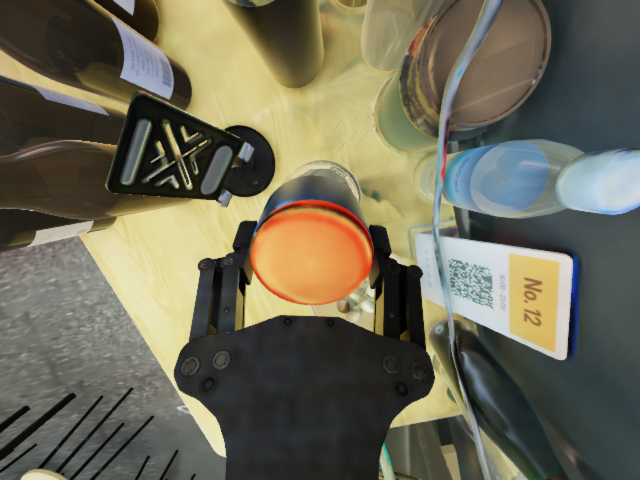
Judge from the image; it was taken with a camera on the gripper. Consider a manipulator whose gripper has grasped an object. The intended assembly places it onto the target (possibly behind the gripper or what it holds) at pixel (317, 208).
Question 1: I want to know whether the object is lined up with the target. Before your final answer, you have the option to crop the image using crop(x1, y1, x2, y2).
crop(220, 80, 430, 290)
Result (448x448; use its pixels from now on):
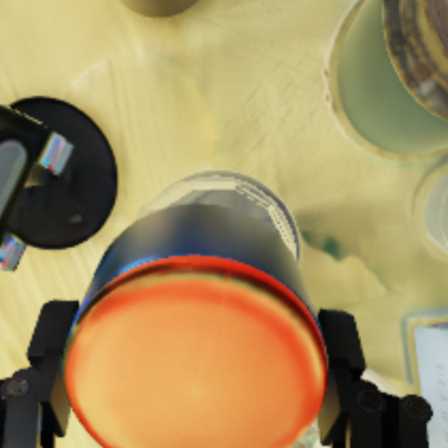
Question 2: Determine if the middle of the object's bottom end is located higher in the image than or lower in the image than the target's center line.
lower
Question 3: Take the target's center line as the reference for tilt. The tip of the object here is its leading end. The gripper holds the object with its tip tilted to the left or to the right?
The tip is tilted to the left.
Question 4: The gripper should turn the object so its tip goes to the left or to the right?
So the tip goes to the right.
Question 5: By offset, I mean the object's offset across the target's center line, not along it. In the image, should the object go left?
No
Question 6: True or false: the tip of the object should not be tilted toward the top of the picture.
True
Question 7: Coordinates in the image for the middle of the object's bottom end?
(199, 308)
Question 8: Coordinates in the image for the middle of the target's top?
(207, 273)
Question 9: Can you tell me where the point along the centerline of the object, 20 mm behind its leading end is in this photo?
(197, 342)
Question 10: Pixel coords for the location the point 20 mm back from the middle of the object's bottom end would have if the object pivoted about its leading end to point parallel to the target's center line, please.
(191, 324)
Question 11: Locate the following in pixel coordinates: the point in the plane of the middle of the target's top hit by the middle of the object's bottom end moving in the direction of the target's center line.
(202, 301)
